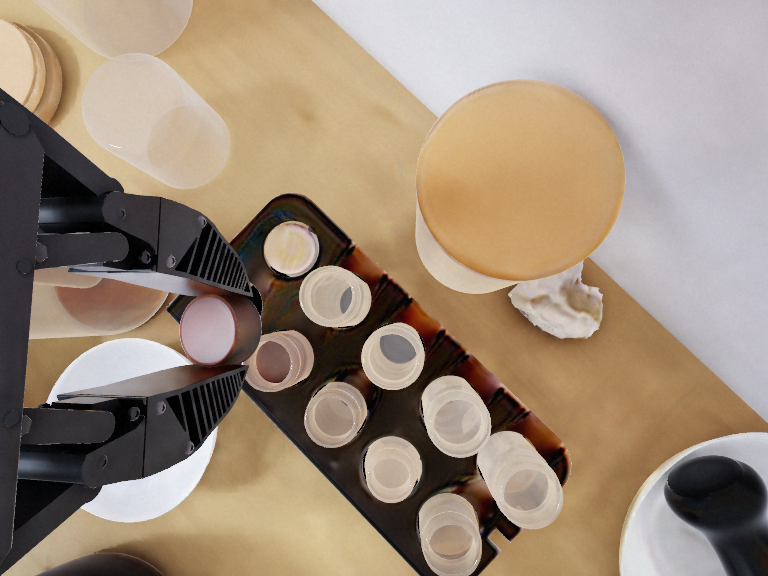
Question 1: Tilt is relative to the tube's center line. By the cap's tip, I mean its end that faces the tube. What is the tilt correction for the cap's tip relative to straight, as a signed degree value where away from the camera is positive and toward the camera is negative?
+15°
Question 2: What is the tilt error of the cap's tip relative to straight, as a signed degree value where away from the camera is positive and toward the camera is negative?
-15°
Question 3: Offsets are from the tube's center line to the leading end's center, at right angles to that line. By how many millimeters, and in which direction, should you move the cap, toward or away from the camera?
7.8 mm toward the camera
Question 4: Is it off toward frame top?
Yes
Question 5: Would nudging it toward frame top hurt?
Yes
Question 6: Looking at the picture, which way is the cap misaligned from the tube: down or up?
Up
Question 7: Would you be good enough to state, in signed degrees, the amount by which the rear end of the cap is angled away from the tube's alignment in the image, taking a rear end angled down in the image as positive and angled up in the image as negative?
-3°
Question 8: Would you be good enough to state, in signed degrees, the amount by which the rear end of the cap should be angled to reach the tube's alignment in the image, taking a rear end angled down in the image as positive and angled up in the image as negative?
+3°
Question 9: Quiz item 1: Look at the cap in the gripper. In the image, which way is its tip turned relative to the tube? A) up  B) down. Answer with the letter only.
B
